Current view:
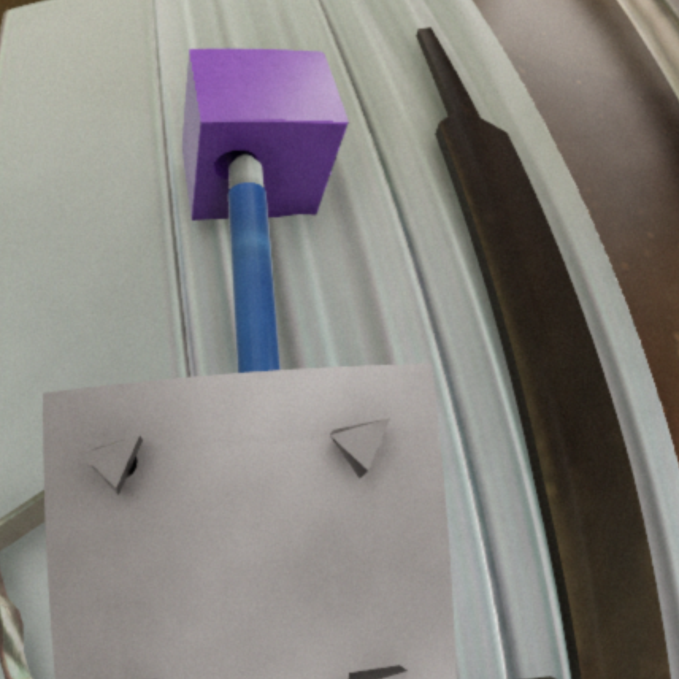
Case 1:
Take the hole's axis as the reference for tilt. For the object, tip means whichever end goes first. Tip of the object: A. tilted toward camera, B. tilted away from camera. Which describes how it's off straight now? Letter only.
A

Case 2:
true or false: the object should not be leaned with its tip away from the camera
false

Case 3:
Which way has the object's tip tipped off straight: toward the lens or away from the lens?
Toward the lens, by 3°.

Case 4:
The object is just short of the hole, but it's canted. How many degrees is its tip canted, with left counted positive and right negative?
-5°

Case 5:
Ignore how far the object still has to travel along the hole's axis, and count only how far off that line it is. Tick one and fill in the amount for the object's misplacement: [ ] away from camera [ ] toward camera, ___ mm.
Toward camera, 4.2 mm

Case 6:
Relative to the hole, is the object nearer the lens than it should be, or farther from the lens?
Nearer

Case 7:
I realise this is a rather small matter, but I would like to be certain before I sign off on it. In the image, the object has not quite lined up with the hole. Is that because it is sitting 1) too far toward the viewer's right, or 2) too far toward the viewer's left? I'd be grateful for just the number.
1

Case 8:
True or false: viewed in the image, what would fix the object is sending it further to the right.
False
